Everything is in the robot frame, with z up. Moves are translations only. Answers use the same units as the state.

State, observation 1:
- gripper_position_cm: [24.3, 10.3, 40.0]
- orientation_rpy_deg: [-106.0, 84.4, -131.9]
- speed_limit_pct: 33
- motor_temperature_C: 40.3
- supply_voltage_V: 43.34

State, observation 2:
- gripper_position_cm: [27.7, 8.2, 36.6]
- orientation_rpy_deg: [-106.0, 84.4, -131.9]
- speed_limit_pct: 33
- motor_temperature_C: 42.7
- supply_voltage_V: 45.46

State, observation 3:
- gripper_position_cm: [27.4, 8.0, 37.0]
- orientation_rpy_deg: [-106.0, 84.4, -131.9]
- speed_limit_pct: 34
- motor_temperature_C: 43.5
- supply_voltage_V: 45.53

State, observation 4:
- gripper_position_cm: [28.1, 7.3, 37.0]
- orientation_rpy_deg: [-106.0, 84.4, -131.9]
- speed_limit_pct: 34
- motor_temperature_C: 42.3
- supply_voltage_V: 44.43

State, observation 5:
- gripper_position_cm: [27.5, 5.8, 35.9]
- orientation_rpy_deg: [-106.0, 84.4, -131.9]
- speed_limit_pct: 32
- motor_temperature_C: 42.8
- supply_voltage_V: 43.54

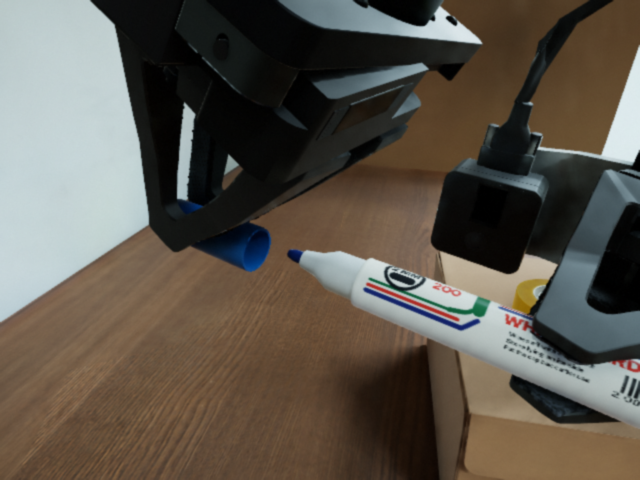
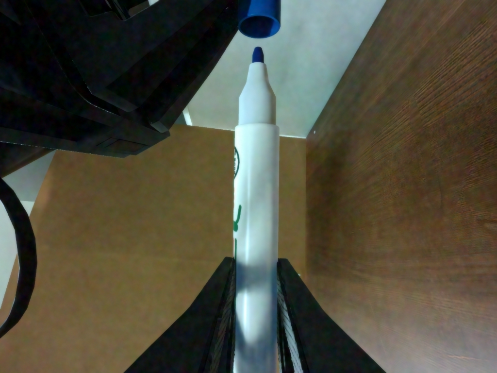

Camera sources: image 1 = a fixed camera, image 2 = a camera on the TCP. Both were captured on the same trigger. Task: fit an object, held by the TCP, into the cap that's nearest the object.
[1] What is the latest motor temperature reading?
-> 42.8 C
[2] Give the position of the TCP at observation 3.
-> [27.4, 8.0, 37.0]
